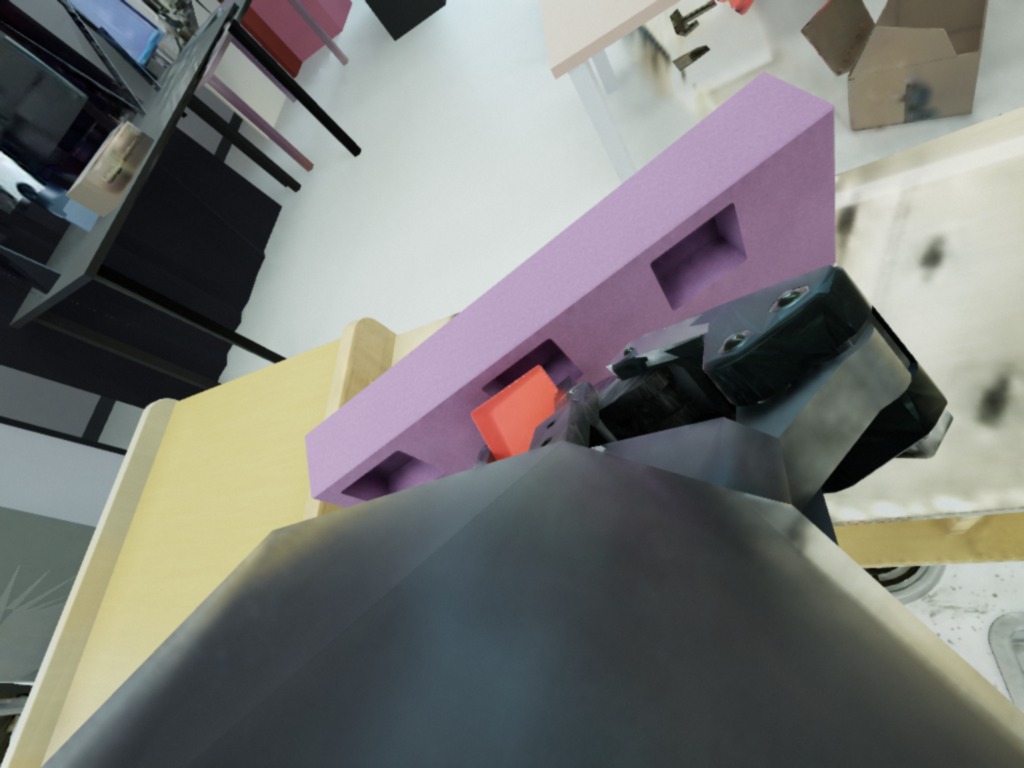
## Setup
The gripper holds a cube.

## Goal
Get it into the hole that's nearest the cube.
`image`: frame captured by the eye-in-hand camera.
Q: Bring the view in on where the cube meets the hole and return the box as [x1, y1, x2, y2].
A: [340, 260, 620, 540]
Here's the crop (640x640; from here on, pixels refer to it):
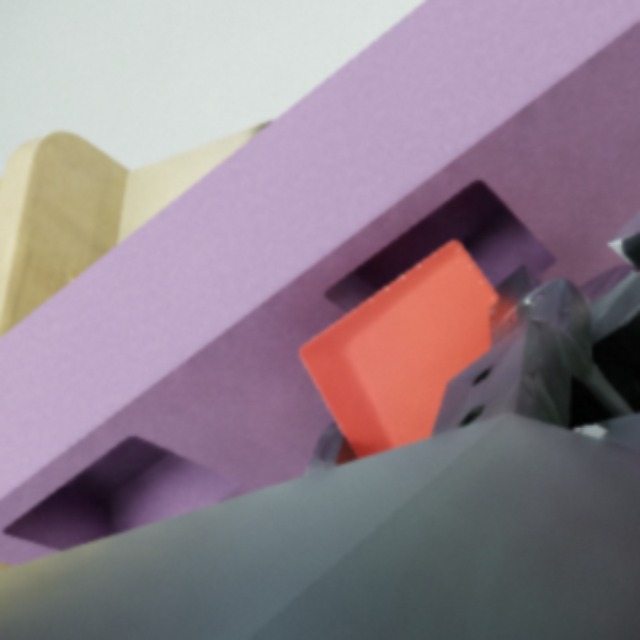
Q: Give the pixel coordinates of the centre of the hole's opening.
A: (445, 277)
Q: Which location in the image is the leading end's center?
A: (407, 328)
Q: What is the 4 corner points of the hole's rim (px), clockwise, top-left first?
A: (320, 294), (479, 177), (558, 261), (415, 362)
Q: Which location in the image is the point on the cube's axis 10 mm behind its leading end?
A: (436, 374)
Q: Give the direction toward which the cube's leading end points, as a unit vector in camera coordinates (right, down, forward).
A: [-0.45, -0.70, 0.55]
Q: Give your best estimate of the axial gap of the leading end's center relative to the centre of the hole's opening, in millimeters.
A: 9 mm
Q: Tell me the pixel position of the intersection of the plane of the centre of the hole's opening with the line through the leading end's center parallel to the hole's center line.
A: (388, 289)
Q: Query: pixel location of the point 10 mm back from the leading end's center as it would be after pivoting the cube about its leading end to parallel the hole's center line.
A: (430, 376)
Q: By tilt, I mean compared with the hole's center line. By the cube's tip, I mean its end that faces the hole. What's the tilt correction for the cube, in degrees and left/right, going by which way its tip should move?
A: 6° right
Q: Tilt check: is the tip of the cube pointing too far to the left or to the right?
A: left
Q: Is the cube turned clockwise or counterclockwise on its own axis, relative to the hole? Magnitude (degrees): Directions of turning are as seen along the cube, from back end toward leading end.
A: clockwise, 8°
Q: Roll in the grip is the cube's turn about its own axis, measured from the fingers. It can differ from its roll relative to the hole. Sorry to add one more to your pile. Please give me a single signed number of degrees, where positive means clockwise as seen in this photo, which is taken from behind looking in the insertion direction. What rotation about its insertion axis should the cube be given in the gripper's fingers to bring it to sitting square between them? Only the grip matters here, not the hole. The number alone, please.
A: -8
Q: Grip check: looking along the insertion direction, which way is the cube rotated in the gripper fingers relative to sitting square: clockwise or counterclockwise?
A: Clockwise
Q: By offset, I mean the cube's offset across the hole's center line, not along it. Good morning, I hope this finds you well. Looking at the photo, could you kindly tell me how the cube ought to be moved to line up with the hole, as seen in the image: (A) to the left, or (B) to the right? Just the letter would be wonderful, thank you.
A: B
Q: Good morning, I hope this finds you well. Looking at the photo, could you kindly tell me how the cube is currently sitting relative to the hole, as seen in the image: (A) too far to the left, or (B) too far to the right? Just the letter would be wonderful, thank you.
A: A
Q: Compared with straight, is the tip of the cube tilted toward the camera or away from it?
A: The tip is tilted 4° toward the camera.
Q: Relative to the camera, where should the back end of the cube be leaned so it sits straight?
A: Toward the camera
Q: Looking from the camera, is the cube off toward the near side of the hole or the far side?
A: Near side
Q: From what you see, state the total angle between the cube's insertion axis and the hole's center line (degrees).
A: 7°
